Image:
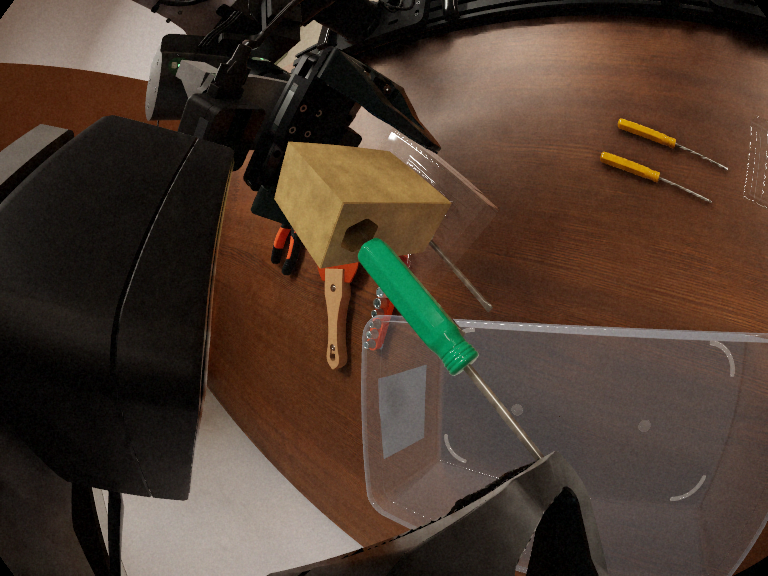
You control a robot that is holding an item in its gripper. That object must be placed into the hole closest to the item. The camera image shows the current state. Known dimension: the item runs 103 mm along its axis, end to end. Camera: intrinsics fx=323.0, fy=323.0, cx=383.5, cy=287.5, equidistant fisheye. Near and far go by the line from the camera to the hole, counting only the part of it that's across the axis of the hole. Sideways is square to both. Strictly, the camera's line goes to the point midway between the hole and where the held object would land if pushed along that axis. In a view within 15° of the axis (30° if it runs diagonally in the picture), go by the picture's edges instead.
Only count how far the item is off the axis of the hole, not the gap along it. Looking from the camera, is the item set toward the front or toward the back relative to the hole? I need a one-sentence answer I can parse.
It is set toward the front.
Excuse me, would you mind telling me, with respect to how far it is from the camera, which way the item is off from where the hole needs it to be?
Too near the camera
